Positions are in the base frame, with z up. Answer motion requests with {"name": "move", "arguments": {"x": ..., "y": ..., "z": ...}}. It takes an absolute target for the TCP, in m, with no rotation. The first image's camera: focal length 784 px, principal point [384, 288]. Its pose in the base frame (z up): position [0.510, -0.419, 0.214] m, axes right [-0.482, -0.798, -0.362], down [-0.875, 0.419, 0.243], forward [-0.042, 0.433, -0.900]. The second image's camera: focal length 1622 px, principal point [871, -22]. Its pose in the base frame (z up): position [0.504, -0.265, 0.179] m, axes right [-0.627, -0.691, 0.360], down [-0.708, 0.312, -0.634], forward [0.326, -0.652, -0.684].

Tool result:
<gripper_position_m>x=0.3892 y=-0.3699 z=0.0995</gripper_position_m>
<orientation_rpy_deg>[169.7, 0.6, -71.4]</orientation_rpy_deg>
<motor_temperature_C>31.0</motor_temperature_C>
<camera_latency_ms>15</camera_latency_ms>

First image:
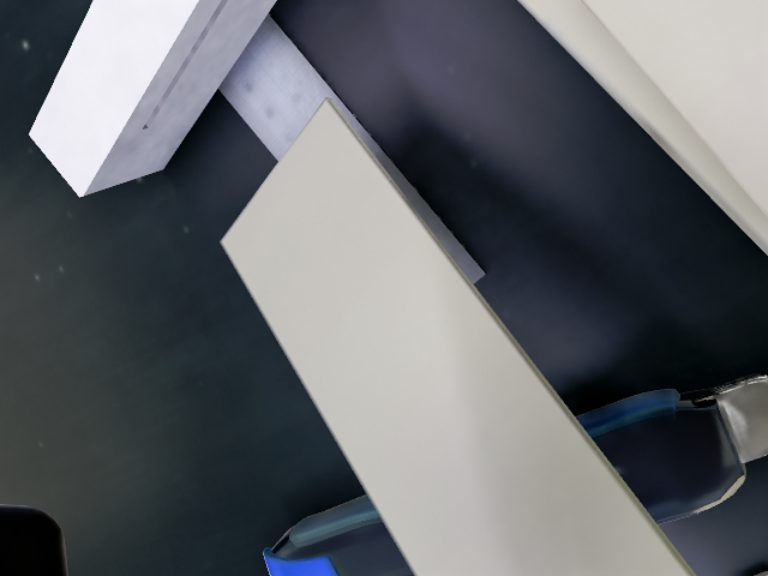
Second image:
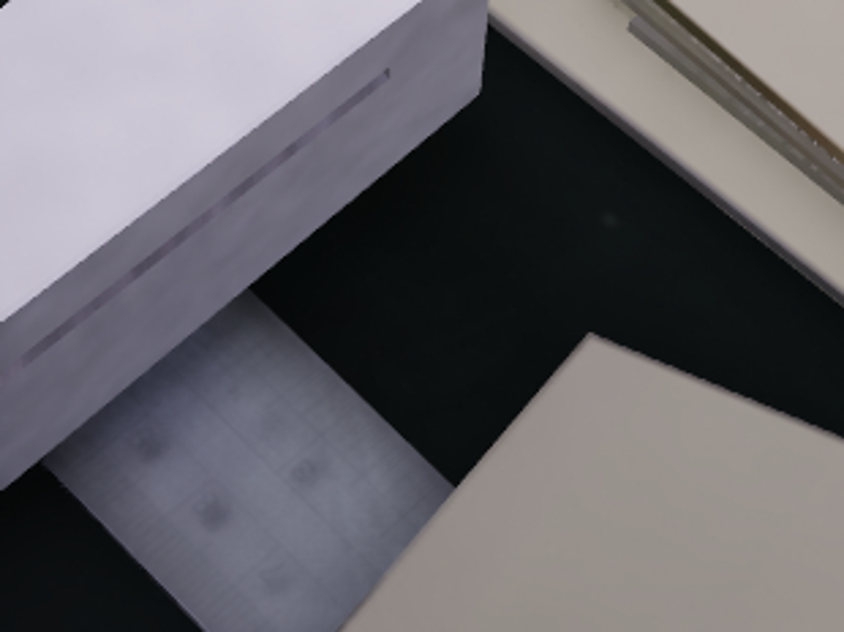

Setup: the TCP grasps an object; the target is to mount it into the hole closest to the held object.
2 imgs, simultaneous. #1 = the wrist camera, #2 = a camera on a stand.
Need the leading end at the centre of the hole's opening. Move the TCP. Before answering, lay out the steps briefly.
Now at x=0.3892 y=-0.3699 z=0.0995
Move by x=0.0359 y=0.0054 z=0.0027
x: 0.3892 + 0.0359 = 0.4251
y: -0.3699 + 0.0054 = -0.3645
z: 0.0995 + 0.0027 = 0.1022
Final answer: {"name": "move", "arguments": {"x": 0.4251, "y": -0.3645, "z": 0.1022}}
